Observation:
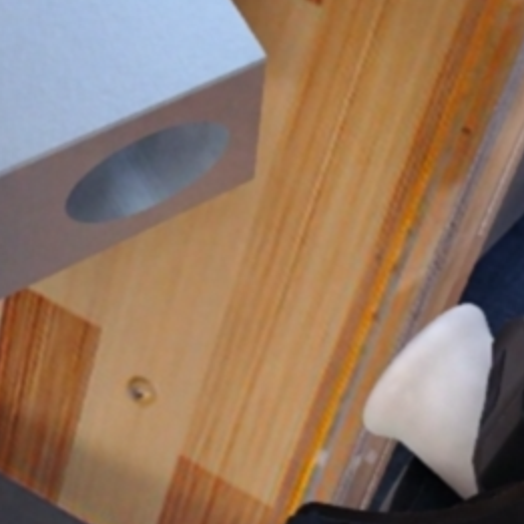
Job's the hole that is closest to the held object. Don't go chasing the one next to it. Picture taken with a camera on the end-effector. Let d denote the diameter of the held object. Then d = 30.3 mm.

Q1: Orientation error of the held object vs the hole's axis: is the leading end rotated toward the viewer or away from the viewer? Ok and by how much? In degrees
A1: 11.0° away
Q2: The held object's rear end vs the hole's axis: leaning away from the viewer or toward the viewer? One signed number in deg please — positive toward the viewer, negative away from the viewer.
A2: 11.0
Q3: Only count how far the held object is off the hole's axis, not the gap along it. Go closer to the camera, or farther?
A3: Closer.
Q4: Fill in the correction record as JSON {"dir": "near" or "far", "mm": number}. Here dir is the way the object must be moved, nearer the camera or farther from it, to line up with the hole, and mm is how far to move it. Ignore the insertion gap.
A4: {"dir": "near", "mm": 8.4}
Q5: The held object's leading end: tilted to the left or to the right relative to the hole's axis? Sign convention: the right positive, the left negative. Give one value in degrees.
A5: -14.6
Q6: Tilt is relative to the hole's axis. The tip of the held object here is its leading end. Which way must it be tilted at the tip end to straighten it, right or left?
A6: right
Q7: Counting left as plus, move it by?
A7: 22.5 mm
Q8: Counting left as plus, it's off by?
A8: -22.5 mm
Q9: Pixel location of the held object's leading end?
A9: (418, 363)
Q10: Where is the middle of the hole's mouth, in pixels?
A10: (150, 173)
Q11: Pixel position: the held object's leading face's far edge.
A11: (429, 381)
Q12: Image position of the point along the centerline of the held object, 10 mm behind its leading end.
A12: (457, 398)
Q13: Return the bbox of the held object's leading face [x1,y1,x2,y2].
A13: [359, 300, 473, 425]
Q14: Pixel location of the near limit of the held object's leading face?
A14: (406, 342)
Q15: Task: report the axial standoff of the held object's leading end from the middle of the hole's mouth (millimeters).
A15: 53.2
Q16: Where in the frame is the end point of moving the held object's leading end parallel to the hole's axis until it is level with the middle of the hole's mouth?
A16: (268, 127)
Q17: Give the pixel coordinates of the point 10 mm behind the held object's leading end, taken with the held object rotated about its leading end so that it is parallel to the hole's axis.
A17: (447, 408)
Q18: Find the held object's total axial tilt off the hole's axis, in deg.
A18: 18.2
